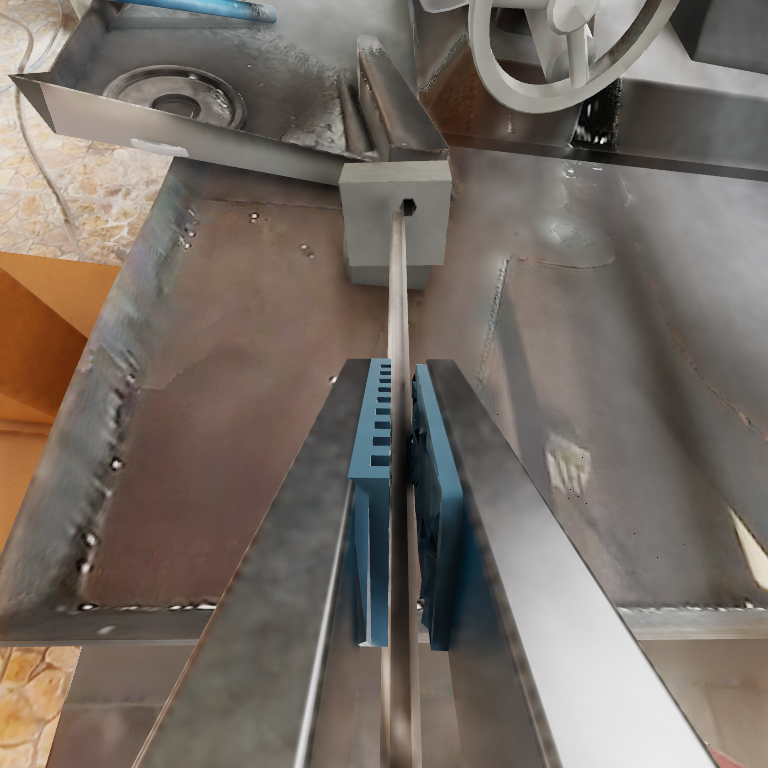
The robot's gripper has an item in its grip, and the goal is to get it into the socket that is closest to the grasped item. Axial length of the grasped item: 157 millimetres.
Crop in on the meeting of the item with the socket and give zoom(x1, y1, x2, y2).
zoom(360, 170, 460, 270)
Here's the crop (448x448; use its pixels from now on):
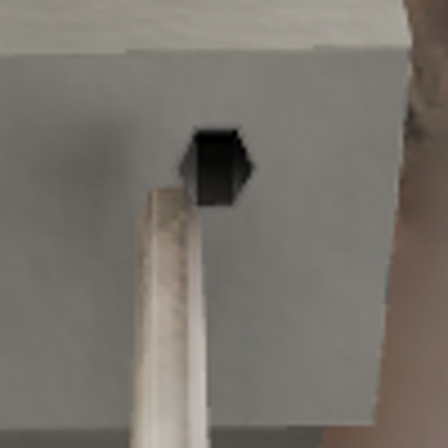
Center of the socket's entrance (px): (215, 168)
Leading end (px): (168, 215)
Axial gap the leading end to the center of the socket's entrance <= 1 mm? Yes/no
No
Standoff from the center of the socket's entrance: 13.5 mm
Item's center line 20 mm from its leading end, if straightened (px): (165, 331)
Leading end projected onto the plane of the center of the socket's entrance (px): (170, 149)
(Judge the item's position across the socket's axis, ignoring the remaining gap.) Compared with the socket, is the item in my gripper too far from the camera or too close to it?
It's too close to the camera.
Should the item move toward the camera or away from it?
away
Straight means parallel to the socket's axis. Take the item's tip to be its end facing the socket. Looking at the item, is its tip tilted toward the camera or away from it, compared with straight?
toward
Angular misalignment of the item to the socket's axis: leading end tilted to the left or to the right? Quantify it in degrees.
1° left
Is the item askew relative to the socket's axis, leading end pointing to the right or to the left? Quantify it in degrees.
1° left
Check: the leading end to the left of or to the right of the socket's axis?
Left
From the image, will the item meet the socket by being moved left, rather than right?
No
